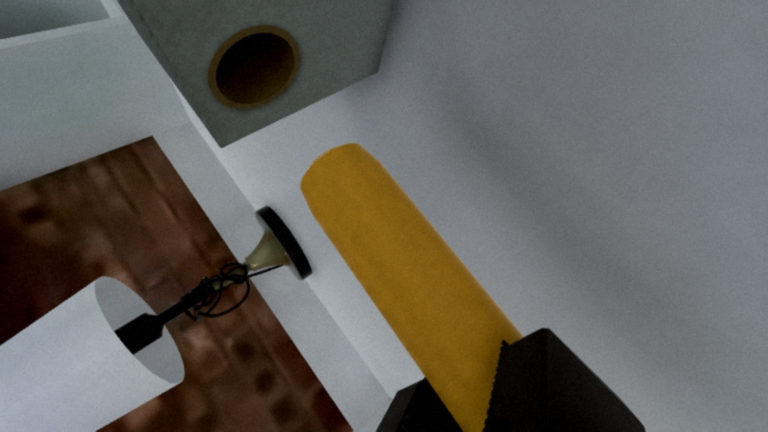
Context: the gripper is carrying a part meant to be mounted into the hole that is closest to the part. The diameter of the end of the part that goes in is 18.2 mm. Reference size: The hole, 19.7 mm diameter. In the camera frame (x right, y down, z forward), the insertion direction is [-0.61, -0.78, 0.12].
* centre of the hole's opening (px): (258, 71)
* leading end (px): (327, 163)
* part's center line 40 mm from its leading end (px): (446, 319)
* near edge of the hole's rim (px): (235, 42)
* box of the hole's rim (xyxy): [215, 32, 294, 103]
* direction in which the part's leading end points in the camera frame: [-0.60, -0.78, 0.19]
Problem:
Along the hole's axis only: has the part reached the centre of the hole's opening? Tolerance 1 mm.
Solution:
no
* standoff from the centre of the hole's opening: 2.98 cm
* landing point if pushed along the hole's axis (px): (251, 63)
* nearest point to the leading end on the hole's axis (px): (331, 167)
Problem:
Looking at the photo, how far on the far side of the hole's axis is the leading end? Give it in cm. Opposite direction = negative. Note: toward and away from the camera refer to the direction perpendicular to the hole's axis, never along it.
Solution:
-0.31
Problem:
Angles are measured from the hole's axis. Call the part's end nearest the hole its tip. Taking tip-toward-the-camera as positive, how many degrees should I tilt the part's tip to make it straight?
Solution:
3.9 degrees
